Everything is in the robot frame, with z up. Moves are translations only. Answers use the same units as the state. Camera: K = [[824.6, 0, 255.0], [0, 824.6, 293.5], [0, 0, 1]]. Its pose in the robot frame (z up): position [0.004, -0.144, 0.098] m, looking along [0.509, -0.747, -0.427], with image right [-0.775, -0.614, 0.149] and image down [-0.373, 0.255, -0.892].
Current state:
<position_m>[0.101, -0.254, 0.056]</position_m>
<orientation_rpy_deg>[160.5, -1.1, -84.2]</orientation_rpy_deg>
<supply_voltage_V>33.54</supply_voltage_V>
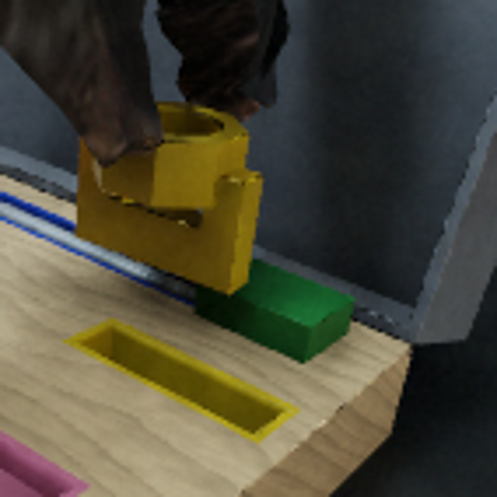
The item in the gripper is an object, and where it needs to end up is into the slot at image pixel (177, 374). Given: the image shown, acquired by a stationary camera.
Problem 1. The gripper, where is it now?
[0.101, -0.254, 0.056]
